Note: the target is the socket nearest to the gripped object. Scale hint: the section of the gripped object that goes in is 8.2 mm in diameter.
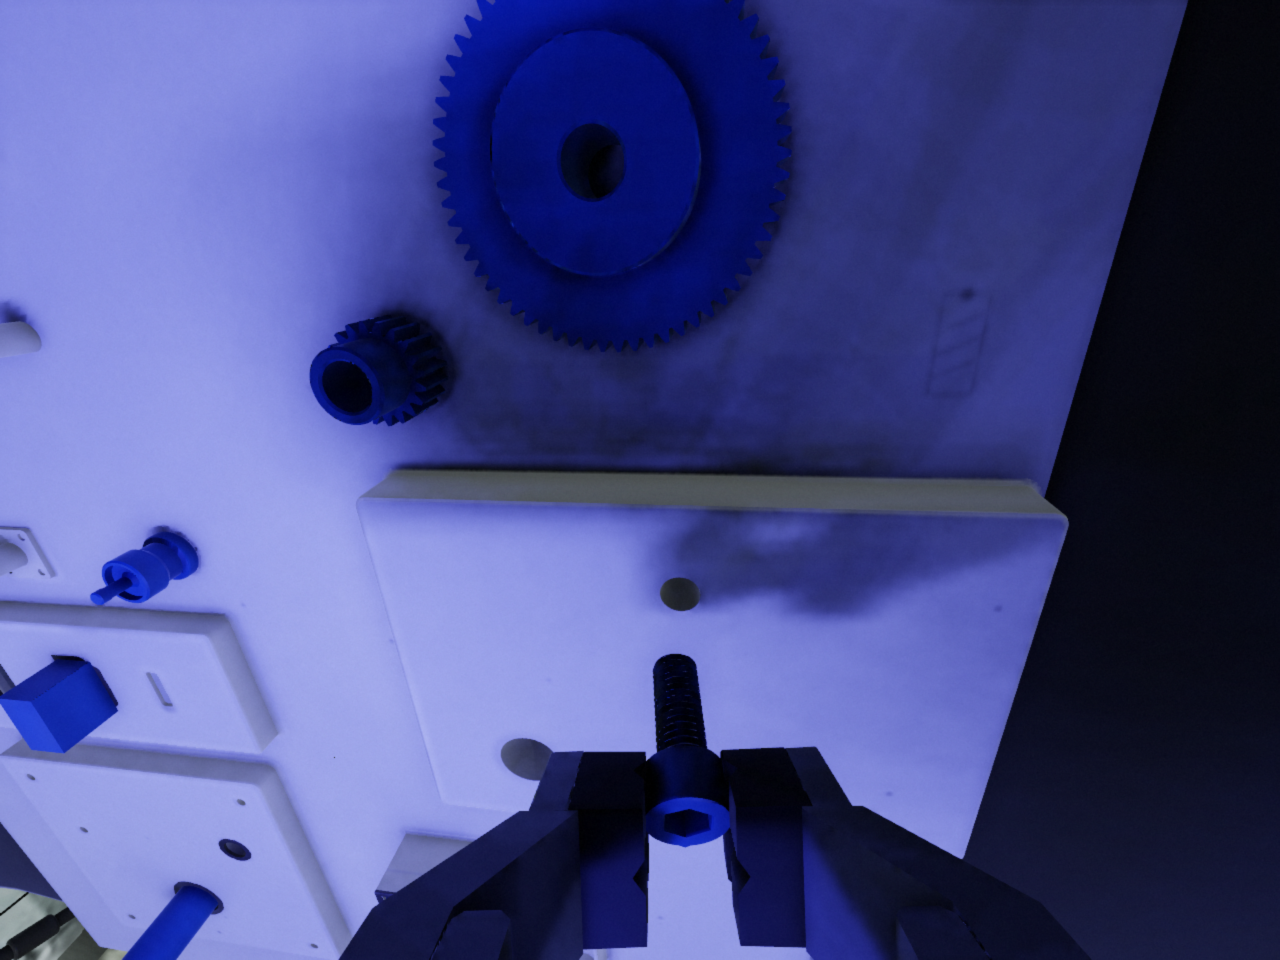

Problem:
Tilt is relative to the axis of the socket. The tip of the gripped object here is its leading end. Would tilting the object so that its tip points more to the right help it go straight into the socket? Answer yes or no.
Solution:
yes

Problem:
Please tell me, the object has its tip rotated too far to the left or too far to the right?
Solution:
Too far to the left.

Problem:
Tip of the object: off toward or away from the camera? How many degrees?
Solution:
Toward, 5°

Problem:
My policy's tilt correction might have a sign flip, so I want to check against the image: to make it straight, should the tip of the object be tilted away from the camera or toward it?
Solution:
The tip should be tilted away from the camera.

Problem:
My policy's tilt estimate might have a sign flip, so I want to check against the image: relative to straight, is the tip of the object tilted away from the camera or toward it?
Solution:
The tip is tilted toward the camera.

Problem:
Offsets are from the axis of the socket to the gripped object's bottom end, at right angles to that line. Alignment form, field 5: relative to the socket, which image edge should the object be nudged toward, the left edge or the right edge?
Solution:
Left edge
